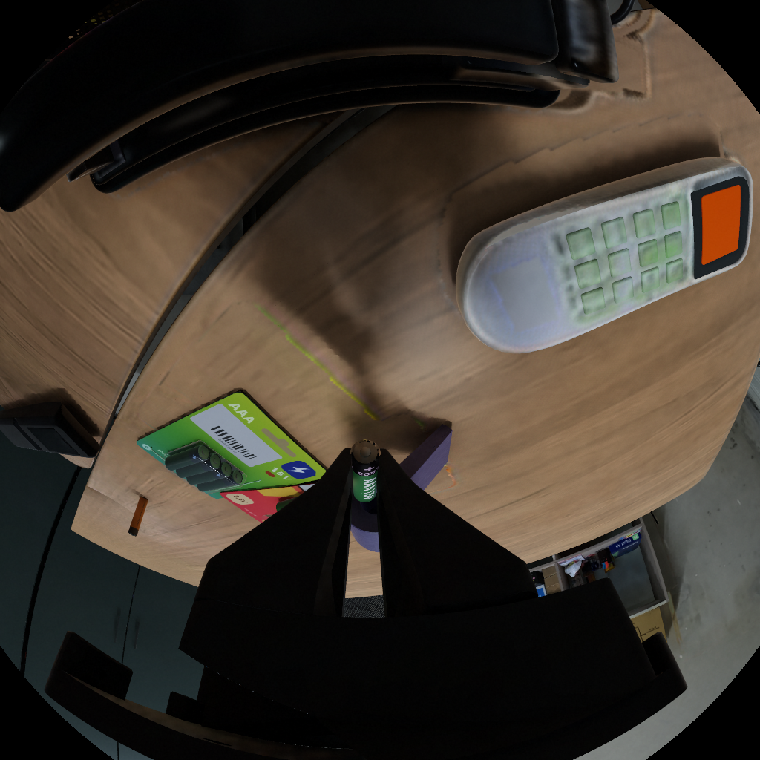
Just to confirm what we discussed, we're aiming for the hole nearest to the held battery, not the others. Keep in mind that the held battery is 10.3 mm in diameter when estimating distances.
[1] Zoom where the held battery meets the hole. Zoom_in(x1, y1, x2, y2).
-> zoom_in(300, 430, 420, 550)
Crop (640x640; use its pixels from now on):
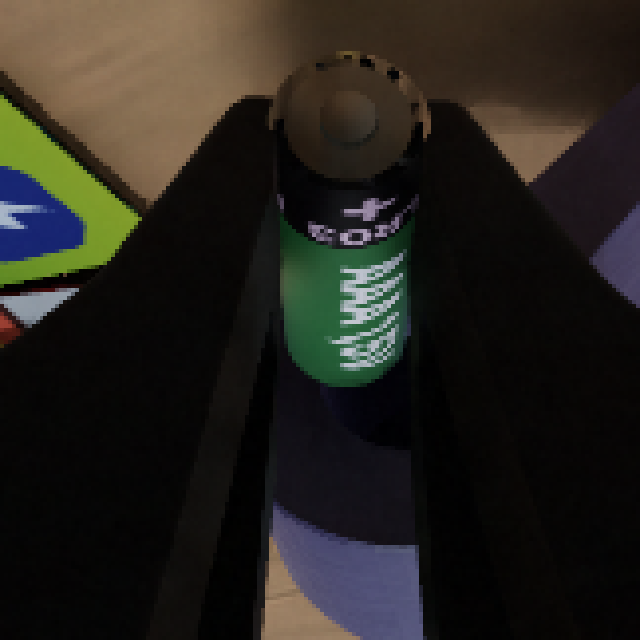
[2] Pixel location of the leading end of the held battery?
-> [345, 332]
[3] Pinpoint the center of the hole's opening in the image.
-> [409, 365]
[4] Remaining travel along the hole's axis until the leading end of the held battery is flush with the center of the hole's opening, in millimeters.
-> 3.8 mm
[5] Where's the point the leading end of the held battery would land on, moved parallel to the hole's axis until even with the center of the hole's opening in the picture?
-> [350, 351]
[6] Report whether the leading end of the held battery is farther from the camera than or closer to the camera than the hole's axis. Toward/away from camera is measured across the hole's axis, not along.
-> Farther
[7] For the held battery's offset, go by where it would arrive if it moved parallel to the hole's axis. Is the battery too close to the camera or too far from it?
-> Too far
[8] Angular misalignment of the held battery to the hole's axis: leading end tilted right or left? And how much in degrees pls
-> Left, 5 degrees
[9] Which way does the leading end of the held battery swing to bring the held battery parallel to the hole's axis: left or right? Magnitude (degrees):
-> Right, 5 degrees
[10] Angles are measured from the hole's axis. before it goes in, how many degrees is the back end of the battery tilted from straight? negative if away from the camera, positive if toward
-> +10°
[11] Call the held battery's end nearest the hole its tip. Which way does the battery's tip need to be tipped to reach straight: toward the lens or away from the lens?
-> Toward the lens, by 10°.
